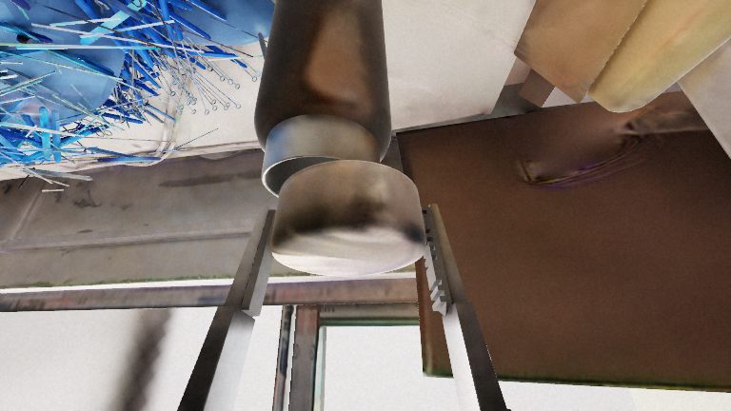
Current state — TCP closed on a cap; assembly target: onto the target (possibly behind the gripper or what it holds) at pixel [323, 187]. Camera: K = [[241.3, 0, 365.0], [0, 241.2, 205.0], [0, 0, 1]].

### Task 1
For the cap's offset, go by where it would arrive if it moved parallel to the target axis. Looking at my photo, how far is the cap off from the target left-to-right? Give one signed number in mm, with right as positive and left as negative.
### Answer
+14 mm
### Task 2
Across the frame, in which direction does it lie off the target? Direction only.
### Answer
right
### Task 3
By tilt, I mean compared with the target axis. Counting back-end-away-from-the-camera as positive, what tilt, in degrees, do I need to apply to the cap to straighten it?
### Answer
8 degrees
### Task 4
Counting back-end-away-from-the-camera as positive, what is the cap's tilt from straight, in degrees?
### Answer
-8 degrees
